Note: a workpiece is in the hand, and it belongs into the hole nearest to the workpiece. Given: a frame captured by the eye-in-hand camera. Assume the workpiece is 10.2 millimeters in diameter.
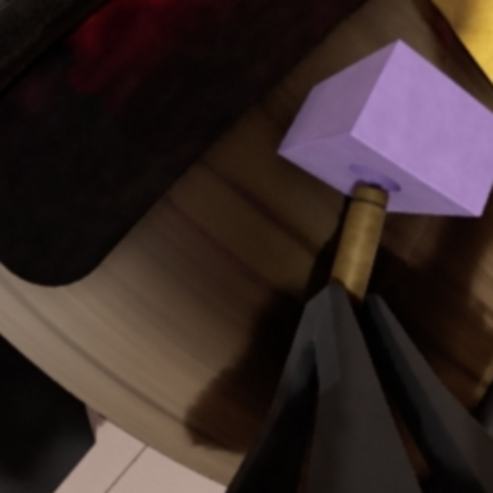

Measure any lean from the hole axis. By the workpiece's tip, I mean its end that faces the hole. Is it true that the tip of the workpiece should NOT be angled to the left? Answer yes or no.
yes

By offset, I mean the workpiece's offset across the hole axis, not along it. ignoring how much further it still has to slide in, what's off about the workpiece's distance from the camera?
it's too far

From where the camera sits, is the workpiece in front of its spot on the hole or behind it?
behind

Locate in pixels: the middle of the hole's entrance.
[374, 178]

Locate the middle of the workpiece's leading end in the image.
[373, 187]

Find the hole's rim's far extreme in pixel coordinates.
[371, 184]

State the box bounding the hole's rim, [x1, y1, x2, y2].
[349, 164, 400, 191]

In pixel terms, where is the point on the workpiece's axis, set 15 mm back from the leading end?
[360, 237]

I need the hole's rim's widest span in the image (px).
57

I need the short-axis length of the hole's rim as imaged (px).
14

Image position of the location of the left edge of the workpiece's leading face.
[356, 182]

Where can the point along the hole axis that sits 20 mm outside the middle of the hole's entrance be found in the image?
[343, 243]

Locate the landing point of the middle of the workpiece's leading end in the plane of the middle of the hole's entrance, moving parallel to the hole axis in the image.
[375, 183]

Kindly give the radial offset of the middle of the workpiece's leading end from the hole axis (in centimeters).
0.50
